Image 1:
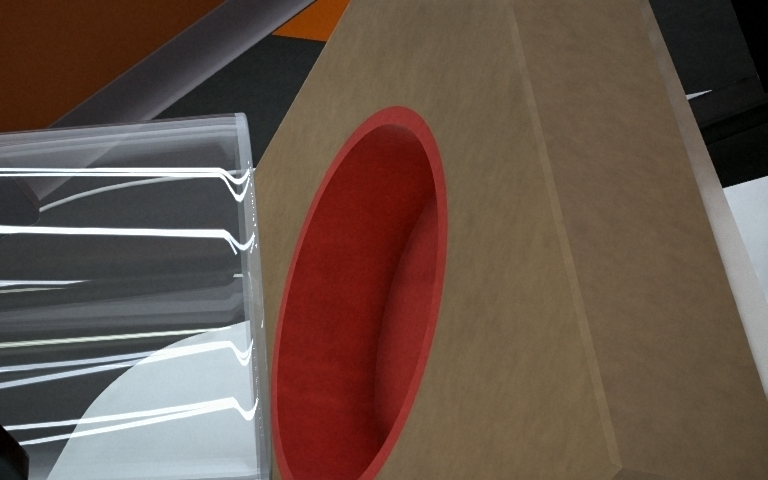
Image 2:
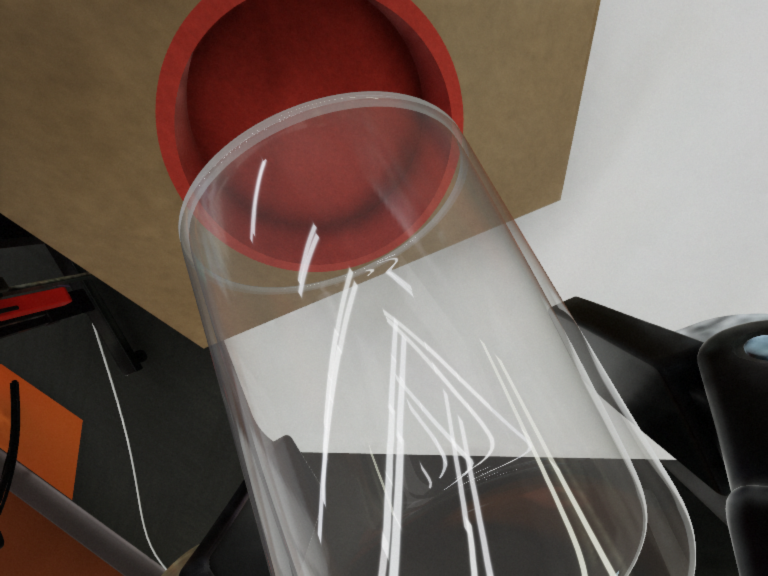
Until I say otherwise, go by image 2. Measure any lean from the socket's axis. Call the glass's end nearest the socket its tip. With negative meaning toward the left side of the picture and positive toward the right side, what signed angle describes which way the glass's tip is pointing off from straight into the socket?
-3°

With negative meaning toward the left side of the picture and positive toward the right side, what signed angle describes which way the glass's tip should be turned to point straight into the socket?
+3°

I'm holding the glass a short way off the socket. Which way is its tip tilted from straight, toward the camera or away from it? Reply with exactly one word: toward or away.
toward

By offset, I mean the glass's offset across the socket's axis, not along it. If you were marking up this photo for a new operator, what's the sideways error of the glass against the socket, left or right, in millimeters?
Left, 3.4 mm

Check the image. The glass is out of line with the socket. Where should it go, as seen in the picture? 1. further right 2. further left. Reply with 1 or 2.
1

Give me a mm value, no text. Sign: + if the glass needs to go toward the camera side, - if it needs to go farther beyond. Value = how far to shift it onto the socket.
8.0

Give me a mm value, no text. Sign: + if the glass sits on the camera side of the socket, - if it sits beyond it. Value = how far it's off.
-8.0

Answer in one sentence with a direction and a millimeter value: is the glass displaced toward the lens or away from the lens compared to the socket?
It is displaced 8.0 mm away from the lens.
